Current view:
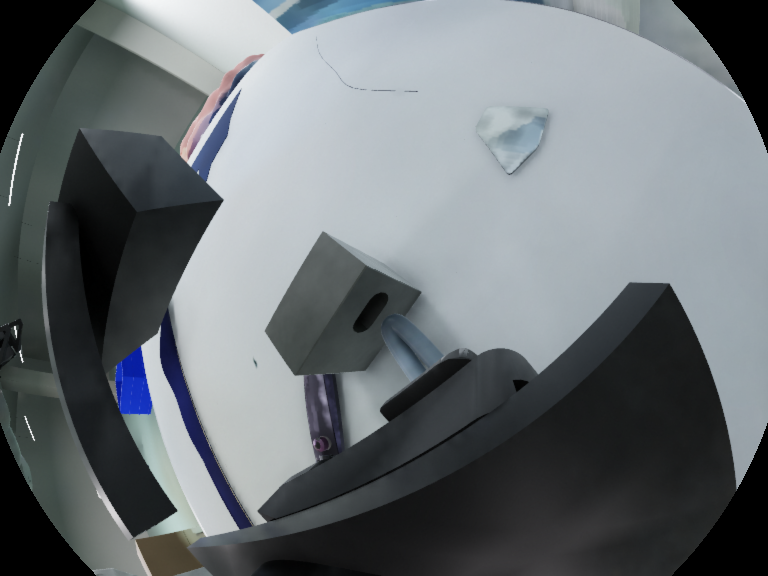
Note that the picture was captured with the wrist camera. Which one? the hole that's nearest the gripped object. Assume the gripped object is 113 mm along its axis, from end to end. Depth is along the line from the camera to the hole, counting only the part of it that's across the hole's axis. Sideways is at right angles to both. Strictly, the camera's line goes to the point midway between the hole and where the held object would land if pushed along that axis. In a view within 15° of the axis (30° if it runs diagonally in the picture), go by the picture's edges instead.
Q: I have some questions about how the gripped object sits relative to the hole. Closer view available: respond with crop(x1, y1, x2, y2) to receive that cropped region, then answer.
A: crop(330, 260, 450, 380)
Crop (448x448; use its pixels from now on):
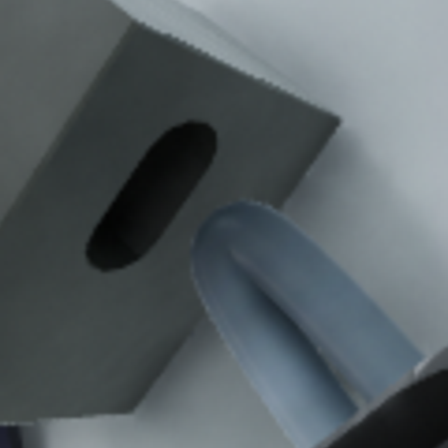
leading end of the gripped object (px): [211, 215]
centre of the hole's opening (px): [152, 198]
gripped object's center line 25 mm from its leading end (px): [333, 369]
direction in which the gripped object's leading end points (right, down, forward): [-0.59, -0.72, 0.38]
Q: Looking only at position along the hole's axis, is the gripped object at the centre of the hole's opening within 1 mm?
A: no
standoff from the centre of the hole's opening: 8 mm
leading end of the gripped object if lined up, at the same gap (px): [192, 234]
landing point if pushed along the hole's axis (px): [171, 179]
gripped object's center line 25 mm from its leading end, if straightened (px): [354, 340]
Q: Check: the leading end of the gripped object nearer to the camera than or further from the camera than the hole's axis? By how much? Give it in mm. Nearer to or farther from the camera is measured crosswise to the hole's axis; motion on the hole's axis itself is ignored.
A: 0 mm
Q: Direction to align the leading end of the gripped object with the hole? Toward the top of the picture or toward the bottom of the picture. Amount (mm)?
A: down, 3 mm
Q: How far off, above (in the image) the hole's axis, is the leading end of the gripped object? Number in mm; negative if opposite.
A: 3
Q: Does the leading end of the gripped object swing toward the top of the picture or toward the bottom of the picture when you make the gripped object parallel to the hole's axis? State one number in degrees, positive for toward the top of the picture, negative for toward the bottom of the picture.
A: -9.8
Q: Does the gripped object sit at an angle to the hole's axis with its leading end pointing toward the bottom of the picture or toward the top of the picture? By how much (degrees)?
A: up, 9.8°
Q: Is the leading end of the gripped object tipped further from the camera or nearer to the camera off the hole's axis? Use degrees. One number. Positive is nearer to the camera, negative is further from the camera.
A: 9.4
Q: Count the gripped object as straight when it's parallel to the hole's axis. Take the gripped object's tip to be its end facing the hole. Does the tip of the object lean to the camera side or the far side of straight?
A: It leans to the camera side, by 9.4°.
